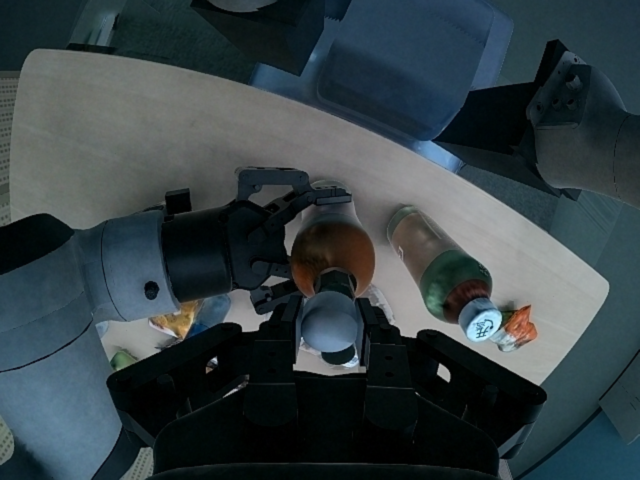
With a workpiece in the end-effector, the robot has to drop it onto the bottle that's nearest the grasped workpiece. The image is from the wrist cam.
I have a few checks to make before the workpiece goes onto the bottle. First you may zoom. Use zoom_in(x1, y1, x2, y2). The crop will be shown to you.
zoom_in(290, 260, 390, 360)
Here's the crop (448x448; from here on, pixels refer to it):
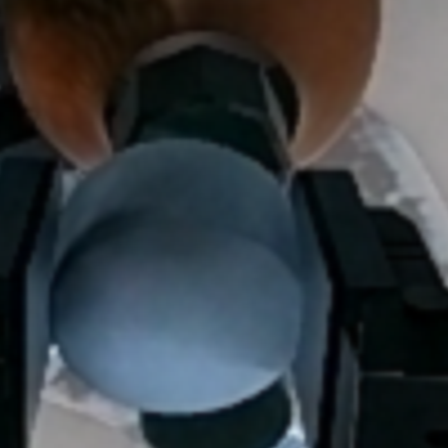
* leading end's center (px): (178, 235)
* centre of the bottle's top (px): (203, 170)
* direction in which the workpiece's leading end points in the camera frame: [0.04, -0.38, 0.92]
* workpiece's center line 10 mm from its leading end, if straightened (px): (181, 286)
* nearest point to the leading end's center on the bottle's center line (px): (209, 240)
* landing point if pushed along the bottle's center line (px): (174, 165)
